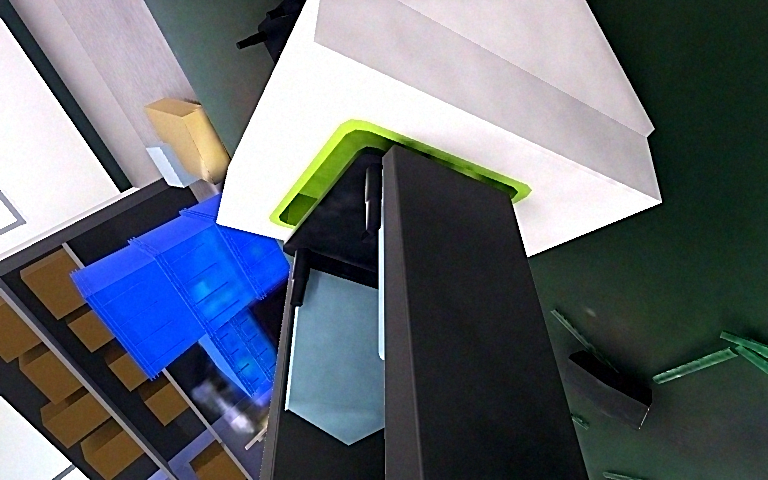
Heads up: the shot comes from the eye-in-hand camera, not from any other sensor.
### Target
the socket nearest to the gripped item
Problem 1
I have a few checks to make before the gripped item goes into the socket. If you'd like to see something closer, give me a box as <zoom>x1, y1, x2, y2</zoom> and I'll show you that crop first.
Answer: <zoom>210, 10, 630, 430</zoom>
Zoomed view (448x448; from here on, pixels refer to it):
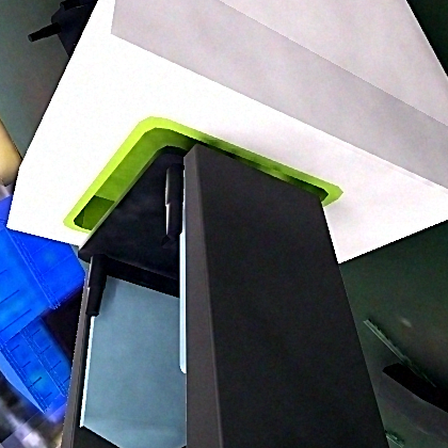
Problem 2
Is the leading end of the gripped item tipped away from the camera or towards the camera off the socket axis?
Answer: away
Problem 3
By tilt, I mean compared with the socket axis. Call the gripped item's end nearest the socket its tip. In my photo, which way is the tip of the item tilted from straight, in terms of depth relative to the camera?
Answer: Away from the camera
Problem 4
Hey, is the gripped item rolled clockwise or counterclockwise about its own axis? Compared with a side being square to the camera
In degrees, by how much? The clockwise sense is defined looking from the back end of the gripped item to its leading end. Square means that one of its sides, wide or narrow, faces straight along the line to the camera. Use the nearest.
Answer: clockwise, 32°
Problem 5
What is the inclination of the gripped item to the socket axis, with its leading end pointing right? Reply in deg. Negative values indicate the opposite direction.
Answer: -1
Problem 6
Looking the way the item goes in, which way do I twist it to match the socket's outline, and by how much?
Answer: Counterclockwise, 2°
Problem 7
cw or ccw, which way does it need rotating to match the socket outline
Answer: ccw
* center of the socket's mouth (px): (190, 210)
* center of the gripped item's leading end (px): (190, 232)
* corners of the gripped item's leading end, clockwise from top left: (165, 138), (321, 213), (206, 292), (75, 248)
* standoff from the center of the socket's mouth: 5.7 mm
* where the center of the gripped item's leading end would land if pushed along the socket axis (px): (191, 210)
